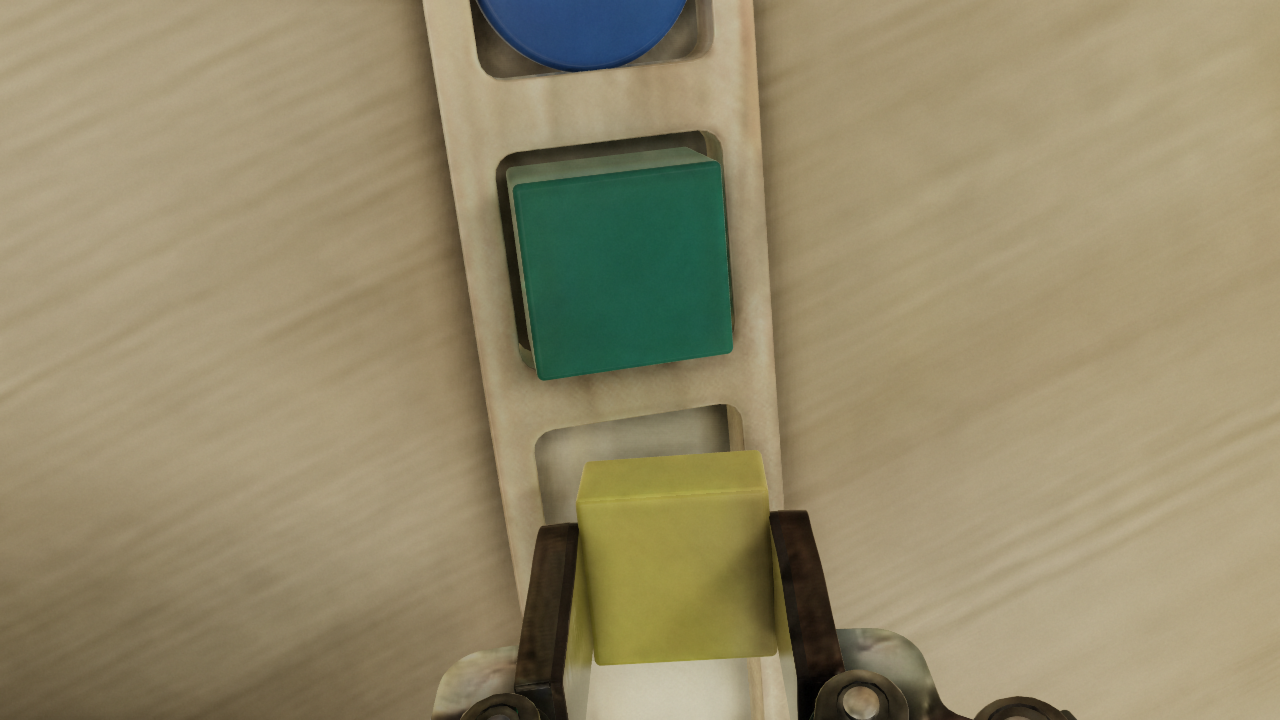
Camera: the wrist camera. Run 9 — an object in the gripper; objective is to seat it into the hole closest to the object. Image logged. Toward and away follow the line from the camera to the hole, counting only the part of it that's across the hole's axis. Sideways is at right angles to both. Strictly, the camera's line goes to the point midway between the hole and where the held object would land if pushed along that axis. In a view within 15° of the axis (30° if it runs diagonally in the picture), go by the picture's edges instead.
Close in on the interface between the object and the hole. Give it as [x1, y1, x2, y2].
[440, 270, 860, 690]
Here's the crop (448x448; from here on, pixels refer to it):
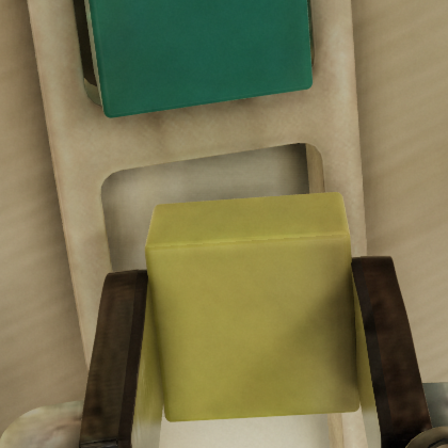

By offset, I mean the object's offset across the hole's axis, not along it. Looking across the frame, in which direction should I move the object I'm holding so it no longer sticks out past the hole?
To the left.

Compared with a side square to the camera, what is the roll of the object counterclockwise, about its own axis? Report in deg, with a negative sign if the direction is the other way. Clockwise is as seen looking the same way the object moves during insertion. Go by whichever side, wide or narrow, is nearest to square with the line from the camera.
5

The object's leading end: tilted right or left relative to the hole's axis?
Right

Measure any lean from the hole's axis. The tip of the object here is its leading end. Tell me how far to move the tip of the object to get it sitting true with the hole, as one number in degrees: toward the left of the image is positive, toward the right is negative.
11°

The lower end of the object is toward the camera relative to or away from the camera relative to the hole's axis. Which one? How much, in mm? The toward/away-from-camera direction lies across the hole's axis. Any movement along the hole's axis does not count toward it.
1.5 mm away

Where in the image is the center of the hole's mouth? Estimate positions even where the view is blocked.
(222, 256)

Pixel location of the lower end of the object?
(254, 281)

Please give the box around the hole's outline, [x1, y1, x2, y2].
[97, 138, 336, 370]

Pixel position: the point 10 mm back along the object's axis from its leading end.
(254, 310)

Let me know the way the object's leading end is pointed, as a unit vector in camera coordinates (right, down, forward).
[0.04, -0.31, 0.95]

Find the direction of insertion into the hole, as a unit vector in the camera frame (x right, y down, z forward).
[-0.17, -0.30, 0.94]

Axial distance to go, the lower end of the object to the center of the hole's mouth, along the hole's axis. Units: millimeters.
10.2 mm
